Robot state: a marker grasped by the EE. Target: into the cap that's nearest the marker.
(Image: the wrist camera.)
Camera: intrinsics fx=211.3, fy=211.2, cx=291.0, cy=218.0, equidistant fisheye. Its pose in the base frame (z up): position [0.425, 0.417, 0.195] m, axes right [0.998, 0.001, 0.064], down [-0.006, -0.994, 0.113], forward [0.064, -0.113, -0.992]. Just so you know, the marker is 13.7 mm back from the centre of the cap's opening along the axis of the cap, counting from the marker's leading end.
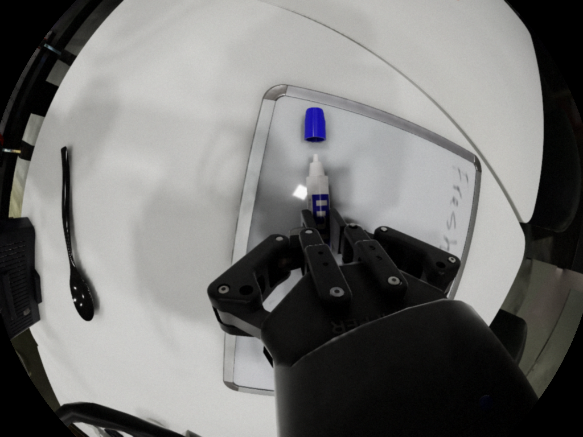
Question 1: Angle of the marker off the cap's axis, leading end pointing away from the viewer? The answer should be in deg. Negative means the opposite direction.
2

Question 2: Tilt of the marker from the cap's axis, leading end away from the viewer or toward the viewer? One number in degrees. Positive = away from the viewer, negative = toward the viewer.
2

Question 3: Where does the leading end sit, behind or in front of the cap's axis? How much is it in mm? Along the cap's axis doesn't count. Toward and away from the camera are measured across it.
Can't tell exactly from this view: probably between 7.0 mm in front and 7.0 mm behind. I'd look again from closer, or from another side.

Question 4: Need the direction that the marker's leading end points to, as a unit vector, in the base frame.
[-0.05, 1.00, -0.05]

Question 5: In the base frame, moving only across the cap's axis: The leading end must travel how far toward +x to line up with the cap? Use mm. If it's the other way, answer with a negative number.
0.4

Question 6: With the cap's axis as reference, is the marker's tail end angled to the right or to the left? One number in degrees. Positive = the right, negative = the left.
3

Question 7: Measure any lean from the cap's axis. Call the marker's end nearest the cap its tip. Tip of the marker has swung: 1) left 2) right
1

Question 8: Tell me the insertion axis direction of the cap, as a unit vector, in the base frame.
[0.00, 1.00, 0.00]

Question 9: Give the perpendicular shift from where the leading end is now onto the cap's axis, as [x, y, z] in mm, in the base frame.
[0.4, 0.0, -3.1]

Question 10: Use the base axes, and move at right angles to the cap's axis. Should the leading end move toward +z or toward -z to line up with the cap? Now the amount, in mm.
Unclear from this view: somewhere between 7.0 mm -z and 5.0 mm +z. A closer look or another angle would help.

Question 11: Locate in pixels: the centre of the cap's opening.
[315, 139]

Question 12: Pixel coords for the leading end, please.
[315, 154]

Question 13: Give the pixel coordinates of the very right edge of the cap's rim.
[324, 139]

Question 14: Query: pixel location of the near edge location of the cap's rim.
[315, 137]

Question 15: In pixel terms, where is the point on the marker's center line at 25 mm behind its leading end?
[317, 185]

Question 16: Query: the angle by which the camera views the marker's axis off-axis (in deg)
77

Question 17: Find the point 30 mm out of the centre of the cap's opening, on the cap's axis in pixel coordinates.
[315, 174]

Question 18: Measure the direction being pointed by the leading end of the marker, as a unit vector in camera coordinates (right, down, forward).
[-0.05, -1.00, -0.07]

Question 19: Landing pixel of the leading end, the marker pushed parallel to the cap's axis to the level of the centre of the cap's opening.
[315, 138]
